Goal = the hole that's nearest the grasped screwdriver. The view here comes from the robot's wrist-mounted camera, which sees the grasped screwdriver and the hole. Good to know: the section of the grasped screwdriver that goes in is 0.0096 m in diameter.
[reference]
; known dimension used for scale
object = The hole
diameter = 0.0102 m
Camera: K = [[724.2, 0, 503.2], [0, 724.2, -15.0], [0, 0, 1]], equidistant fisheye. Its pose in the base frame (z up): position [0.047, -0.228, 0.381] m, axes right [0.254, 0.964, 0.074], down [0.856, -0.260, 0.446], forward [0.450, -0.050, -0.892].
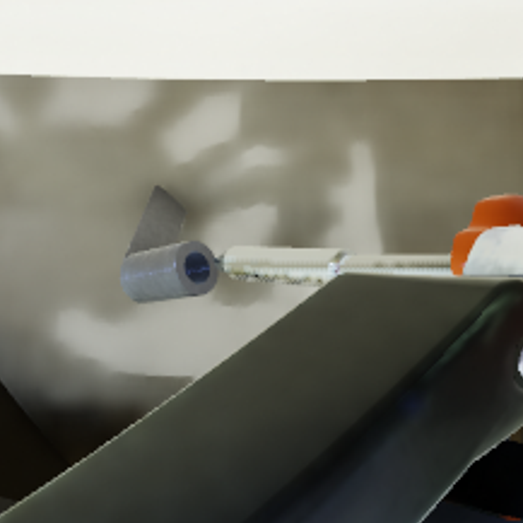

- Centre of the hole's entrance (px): x=197, y=267
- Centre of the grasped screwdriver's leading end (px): x=214, y=261
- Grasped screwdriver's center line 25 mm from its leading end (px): x=261, y=264
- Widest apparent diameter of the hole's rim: 33 px
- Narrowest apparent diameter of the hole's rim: 25 px
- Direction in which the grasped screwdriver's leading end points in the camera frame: [-0.80, 0.24, 0.55]
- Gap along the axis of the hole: 13.9 mm
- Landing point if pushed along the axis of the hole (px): x=186, y=266
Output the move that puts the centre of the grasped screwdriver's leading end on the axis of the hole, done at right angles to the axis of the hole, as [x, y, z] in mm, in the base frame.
[3.2, 1.4, -2.2]
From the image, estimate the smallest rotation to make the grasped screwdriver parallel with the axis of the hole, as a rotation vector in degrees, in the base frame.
[-12, -3, -1]
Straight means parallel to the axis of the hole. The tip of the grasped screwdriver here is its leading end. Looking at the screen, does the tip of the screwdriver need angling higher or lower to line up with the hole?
Lower
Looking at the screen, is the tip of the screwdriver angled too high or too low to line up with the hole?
Too high
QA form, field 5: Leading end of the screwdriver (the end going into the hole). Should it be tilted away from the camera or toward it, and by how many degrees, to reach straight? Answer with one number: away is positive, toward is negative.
-9.7°
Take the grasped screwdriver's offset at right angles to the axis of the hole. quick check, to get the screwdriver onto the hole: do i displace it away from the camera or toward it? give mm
away from the camera, 4.0 mm
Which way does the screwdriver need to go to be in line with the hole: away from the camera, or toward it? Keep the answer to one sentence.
It needs to go away from the camera.
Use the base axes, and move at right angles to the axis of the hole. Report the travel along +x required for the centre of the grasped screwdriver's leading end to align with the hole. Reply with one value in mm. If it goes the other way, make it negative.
3.2
